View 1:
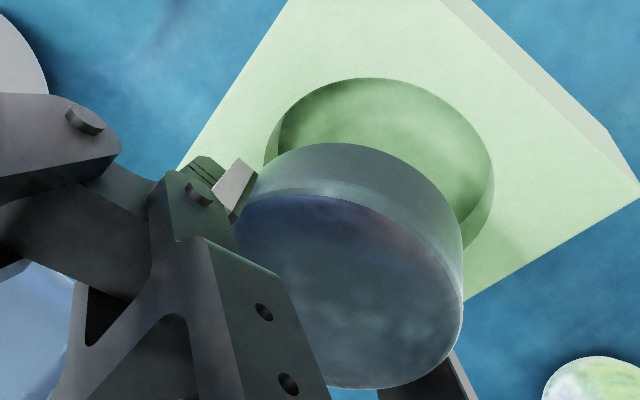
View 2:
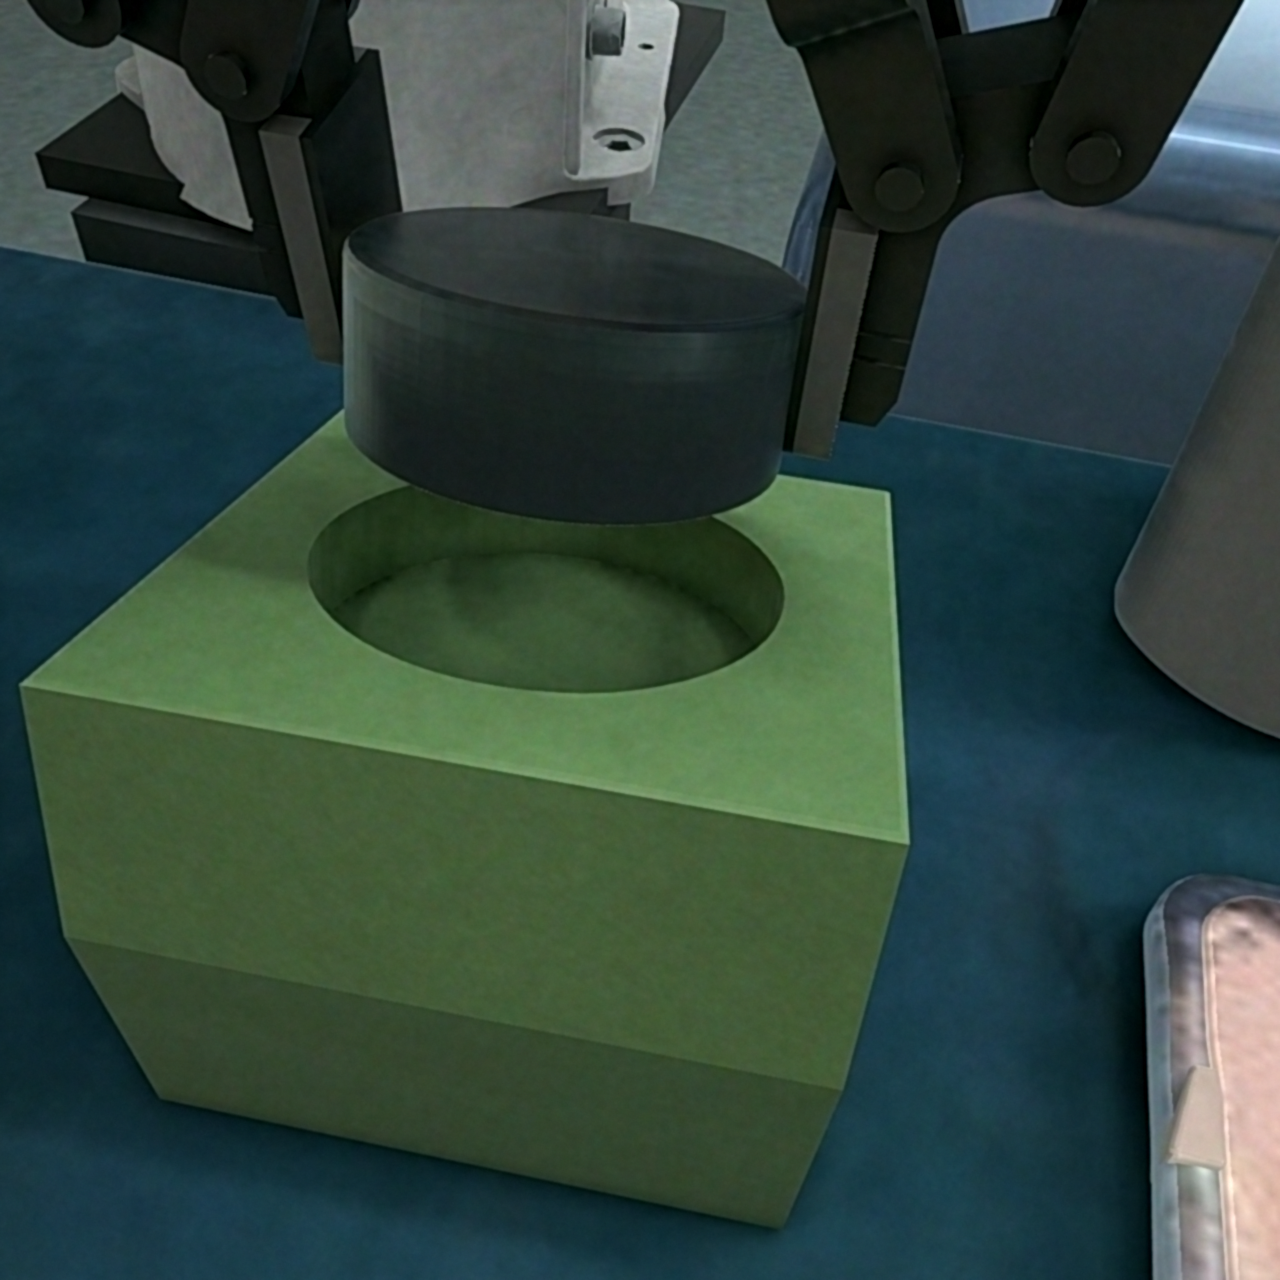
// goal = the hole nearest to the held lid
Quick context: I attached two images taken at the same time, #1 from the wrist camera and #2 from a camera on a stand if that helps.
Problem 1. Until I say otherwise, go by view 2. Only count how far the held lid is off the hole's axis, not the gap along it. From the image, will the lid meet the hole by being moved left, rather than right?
Yes
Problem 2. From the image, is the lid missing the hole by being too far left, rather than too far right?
No
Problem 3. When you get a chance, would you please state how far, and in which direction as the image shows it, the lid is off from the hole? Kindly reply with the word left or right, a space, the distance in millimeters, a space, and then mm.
right 0.8 mm
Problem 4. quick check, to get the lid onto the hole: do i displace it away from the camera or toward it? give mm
toward the camera, 8.4 mm
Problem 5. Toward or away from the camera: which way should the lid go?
Toward the camera
